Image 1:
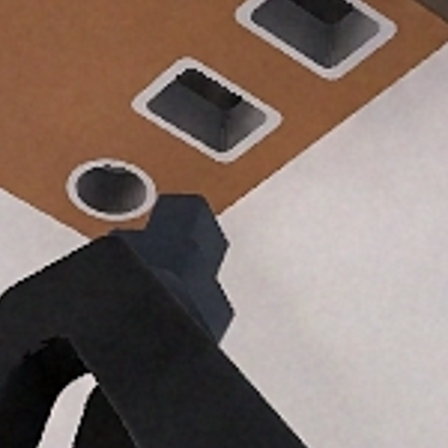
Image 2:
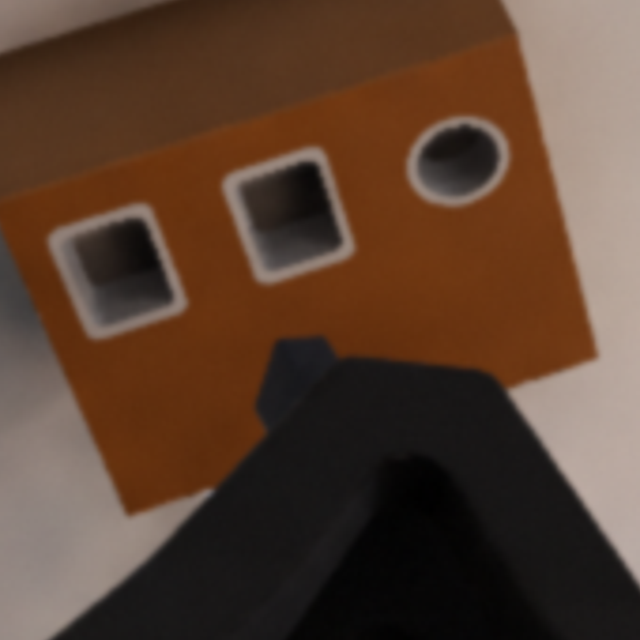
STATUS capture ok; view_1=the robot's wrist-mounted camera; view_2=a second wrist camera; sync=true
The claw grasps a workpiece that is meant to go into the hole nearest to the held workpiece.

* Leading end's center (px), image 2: (290, 374)
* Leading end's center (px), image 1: (193, 220)
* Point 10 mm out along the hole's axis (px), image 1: (199, 177)
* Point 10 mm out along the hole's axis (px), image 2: (304, 275)

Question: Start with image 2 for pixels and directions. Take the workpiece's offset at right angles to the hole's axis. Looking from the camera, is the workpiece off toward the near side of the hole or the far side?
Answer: Far side

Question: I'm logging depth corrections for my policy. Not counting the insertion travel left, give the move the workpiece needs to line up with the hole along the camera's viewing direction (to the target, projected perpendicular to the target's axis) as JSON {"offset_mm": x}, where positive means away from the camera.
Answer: {"offset_mm": -2.9}
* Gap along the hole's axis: 20.2 mm

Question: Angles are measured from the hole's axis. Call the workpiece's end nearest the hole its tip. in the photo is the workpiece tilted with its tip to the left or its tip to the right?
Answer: left
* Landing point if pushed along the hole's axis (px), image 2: (261, 248)

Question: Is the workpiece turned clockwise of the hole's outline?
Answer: Yes.

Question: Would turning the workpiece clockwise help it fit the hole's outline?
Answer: No.
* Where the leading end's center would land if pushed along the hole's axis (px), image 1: (209, 82)

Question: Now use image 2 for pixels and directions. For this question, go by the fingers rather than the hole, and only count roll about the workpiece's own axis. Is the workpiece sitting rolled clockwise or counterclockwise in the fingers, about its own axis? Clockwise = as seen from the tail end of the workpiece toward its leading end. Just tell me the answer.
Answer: Clockwise
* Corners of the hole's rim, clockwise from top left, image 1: (141, 106), (190, 65), (272, 117), (222, 156)
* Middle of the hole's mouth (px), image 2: (289, 216)
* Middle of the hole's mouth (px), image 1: (206, 111)
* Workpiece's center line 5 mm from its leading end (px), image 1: (178, 258)
